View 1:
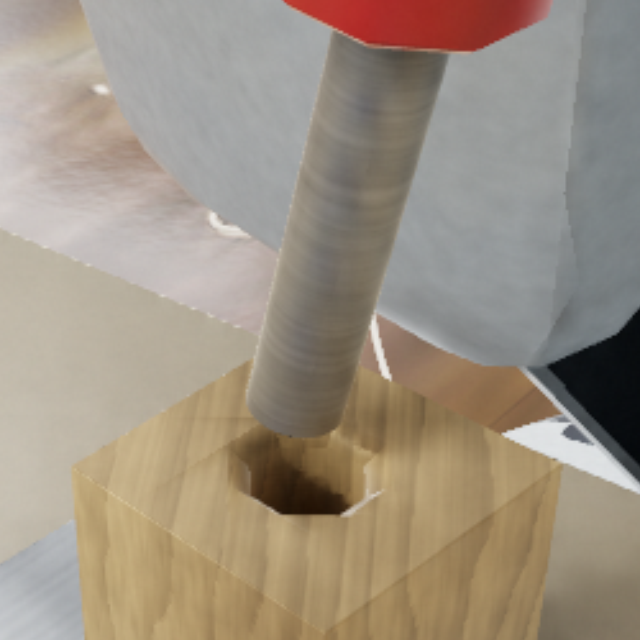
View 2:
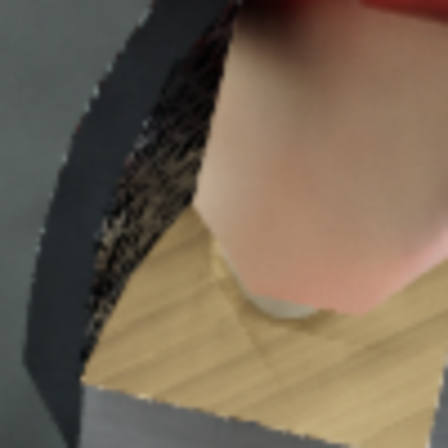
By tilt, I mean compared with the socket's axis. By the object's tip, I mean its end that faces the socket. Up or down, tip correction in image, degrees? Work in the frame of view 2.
Up 10°
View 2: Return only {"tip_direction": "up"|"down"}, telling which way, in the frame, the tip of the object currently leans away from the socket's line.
{"tip_direction": "down"}
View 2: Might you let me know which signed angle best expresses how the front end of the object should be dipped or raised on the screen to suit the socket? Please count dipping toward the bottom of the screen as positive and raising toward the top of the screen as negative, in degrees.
-10°
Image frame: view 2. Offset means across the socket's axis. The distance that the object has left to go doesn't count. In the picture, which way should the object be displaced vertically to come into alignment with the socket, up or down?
Up
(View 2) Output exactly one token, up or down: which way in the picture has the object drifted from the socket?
down
